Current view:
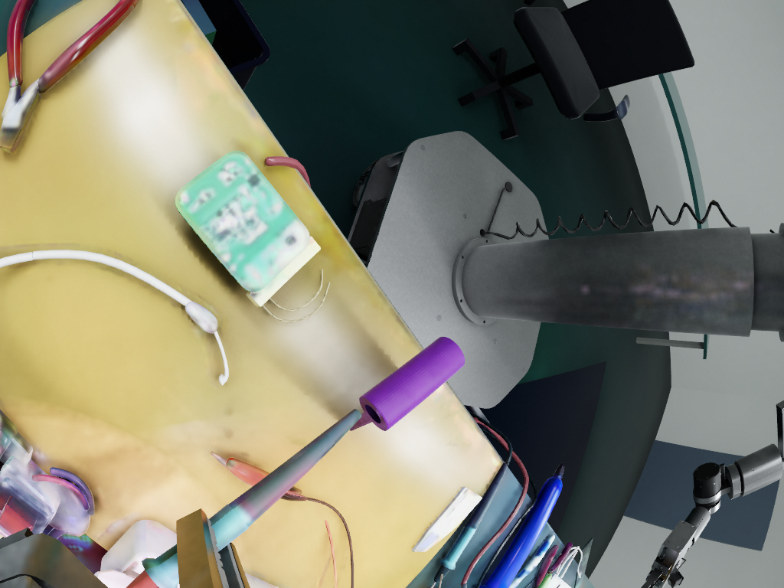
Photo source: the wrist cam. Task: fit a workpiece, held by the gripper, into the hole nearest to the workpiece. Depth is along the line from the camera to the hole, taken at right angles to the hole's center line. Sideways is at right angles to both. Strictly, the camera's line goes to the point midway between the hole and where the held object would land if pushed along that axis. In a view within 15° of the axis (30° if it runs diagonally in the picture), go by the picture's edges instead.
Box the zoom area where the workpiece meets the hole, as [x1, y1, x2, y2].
[290, 360, 390, 460]
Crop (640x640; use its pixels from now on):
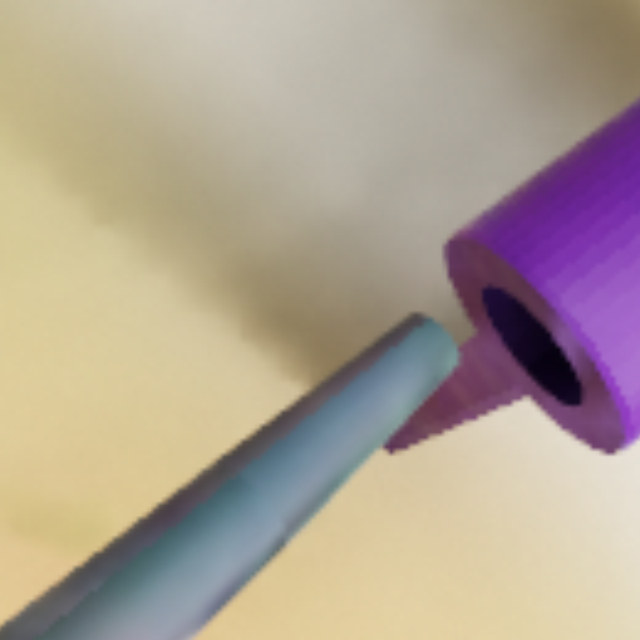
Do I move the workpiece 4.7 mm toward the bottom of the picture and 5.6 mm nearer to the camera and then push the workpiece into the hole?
Not yet. Tilt the workpiece's tail end 5° toward the top of the picture and 14° further from the camera, pivoting on its leading end. Then make that move, and slide it straight in.
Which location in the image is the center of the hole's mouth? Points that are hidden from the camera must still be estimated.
[532, 346]
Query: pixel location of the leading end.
[432, 340]
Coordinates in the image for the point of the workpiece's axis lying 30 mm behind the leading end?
[143, 596]
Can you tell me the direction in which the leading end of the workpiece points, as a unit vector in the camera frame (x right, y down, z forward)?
[0.59, -0.40, 0.71]
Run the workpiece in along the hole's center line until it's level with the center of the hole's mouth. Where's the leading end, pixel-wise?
[475, 309]
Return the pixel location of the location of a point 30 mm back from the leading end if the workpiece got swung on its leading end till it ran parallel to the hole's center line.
[100, 576]
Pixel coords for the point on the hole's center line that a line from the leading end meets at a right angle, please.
[488, 379]
